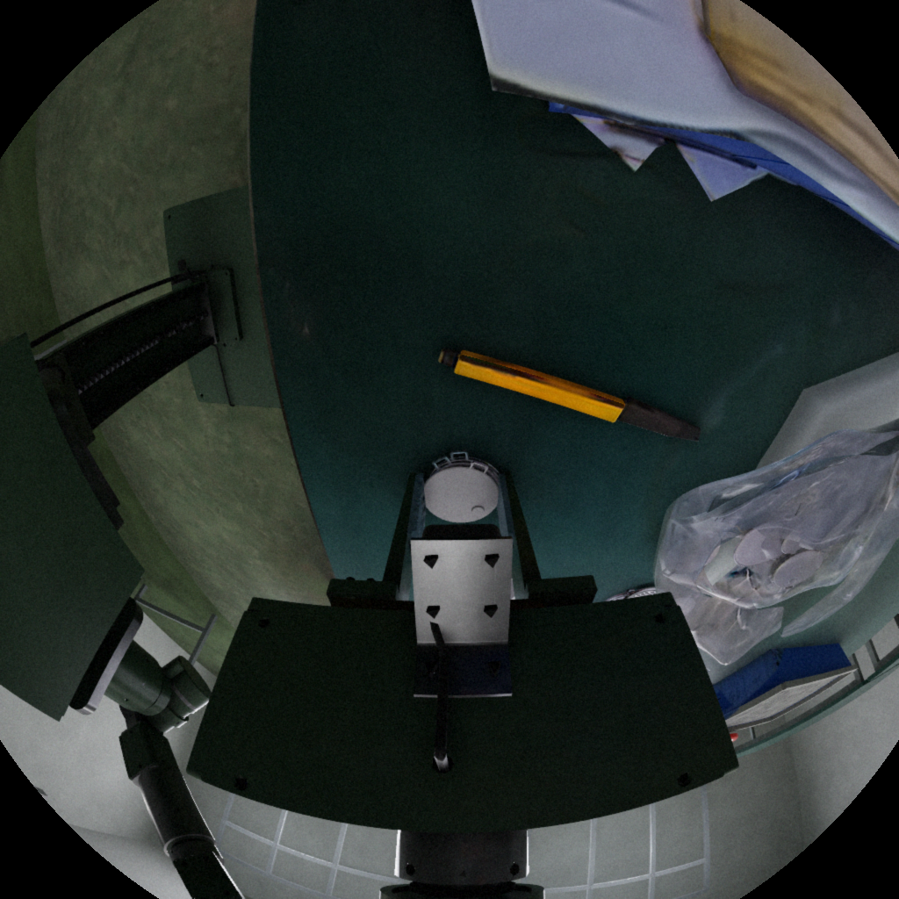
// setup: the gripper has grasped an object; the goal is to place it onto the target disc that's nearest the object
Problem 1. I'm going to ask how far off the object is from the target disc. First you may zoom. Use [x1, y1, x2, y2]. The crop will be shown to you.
[390, 420, 540, 570]
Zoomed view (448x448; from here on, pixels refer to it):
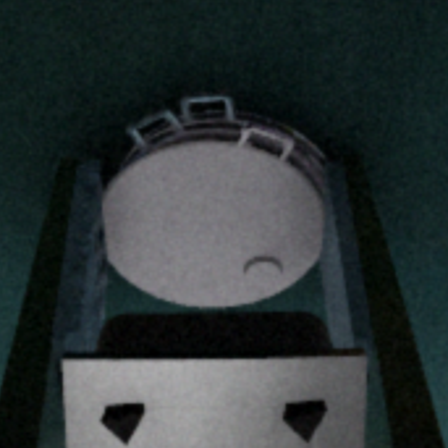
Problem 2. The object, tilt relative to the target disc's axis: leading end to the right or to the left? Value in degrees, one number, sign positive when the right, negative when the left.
-5
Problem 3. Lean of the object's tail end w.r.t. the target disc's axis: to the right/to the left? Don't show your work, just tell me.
Right
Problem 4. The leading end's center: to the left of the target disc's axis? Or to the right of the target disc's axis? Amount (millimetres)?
0.1 mm right
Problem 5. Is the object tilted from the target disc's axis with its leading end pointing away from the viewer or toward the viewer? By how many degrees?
1° toward
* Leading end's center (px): [216, 216]
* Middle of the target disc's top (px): [217, 206]
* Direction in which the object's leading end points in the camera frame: [0.04, -0.59, 0.80]
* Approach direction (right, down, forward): [0.12, -0.57, 0.81]
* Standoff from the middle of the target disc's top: 2.8 mm
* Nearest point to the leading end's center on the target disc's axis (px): [216, 216]
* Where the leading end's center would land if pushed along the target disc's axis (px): [218, 206]
